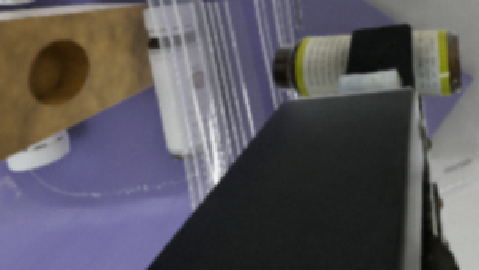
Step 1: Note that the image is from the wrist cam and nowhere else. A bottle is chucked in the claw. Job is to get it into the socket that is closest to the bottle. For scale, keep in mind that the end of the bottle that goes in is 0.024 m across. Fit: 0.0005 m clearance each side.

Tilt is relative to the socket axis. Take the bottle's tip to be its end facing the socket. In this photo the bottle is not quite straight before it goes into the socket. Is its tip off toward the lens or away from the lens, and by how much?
Away from the lens, 16°
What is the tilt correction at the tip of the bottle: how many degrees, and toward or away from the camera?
16° toward the camera
